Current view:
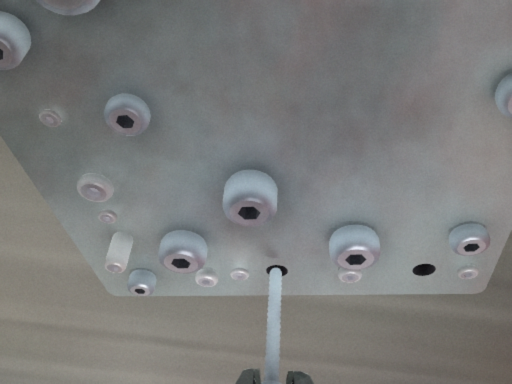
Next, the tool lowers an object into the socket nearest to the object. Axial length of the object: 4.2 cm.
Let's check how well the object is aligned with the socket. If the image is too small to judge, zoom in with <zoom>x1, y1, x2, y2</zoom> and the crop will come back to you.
<zoom>200, 184, 400, 384</zoom>
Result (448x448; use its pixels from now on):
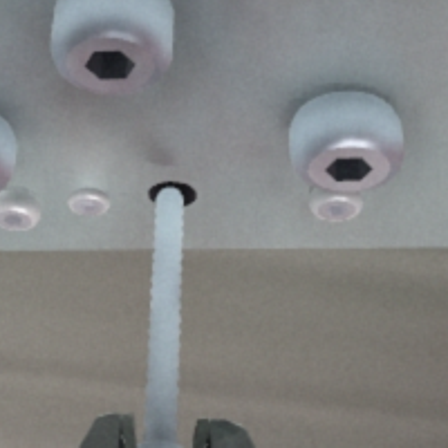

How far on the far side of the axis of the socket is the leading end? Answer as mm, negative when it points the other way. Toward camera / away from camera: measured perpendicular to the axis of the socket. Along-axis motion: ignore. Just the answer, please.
-7.6

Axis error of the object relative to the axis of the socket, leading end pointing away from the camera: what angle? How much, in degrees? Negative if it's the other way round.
18

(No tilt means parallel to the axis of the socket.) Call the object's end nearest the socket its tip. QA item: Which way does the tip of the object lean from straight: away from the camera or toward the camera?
The tip leans 18° away from the camera.
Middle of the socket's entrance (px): x=172, y=194
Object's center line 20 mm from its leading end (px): x=164, y=322
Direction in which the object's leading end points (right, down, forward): [0.06, -0.51, 0.86]
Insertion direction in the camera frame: [0.06, -0.75, 0.66]
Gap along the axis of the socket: 5.0 mm
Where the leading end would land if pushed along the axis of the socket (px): x=171, y=160
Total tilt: 18°
